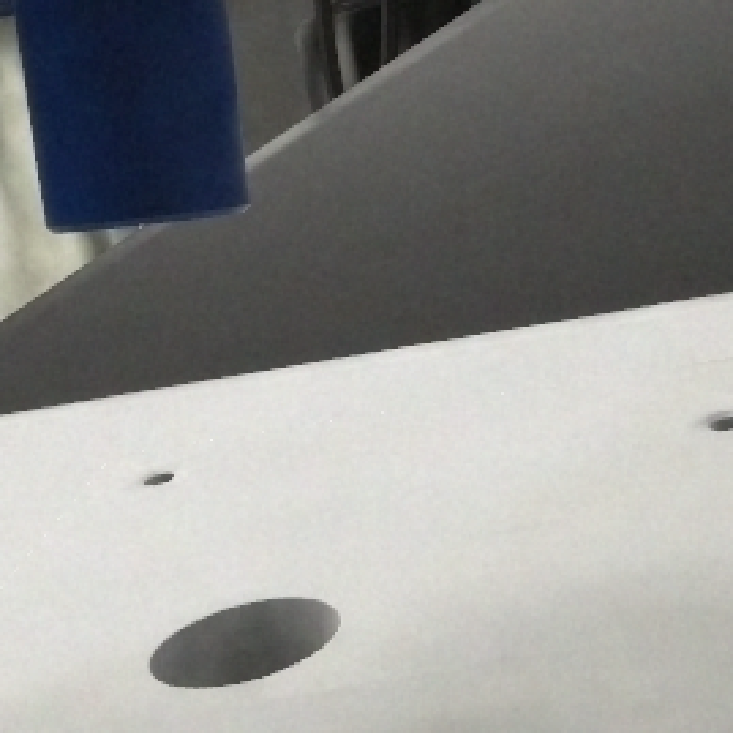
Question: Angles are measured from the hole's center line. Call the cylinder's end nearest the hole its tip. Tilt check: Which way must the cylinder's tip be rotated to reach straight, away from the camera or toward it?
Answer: The tip must be rotated 9.8° away from the camera.
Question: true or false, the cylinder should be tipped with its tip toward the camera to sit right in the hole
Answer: false
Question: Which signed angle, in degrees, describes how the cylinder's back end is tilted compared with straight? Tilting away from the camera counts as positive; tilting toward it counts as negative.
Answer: +9.8°
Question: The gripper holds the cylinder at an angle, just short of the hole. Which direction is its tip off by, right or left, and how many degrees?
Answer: Left, 8.6 degrees
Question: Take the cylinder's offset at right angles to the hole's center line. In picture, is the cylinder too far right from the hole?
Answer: Yes
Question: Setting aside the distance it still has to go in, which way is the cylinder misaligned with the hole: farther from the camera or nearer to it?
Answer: Nearer
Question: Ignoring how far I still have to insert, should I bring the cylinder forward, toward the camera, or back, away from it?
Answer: I should bring it back.
